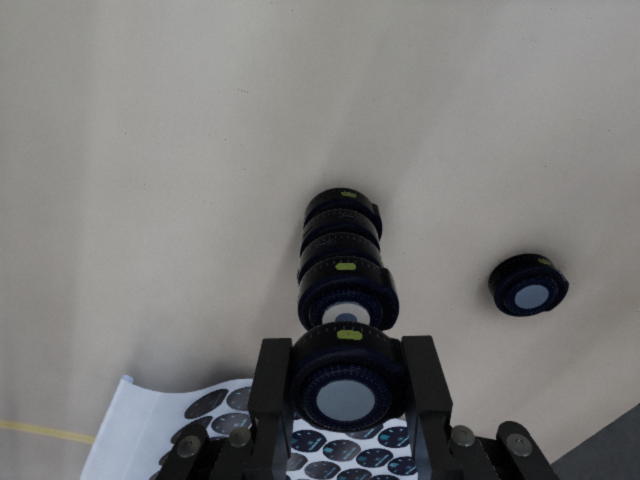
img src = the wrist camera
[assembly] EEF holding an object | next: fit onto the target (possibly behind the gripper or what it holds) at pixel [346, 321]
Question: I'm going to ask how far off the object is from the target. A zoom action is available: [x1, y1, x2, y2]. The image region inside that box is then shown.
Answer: [250, 280, 450, 480]
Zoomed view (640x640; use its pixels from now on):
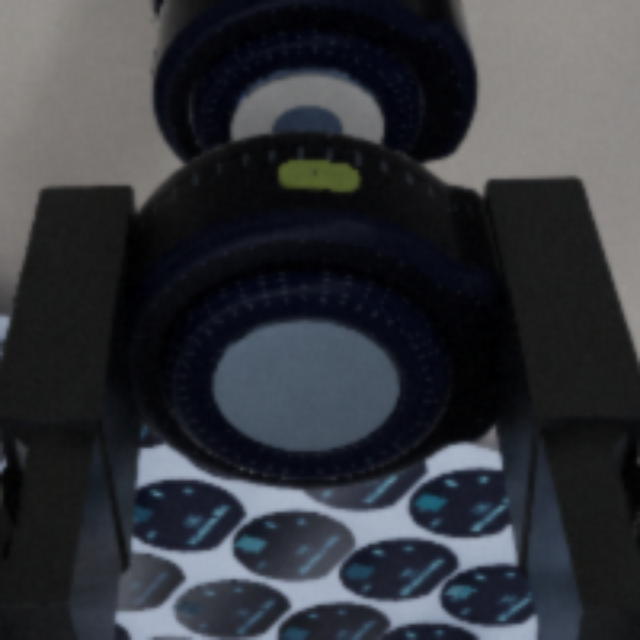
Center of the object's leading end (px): (313, 268)
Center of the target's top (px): (307, 133)
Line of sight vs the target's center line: 47°
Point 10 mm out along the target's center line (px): (312, 218)
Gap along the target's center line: 16.0 mm
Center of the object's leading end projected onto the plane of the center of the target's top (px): (306, 125)

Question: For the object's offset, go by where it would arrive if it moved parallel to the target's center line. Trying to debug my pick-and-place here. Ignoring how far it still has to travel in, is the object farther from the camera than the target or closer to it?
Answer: Closer

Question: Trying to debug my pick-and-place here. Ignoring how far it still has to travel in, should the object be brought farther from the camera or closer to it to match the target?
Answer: Farther

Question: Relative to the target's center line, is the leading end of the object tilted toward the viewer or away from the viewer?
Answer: Away

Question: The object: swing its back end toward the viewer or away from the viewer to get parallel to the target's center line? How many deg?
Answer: Away, 8°

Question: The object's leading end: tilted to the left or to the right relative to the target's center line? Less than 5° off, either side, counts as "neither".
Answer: neither

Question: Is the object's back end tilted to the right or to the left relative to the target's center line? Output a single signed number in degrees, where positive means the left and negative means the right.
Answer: 1
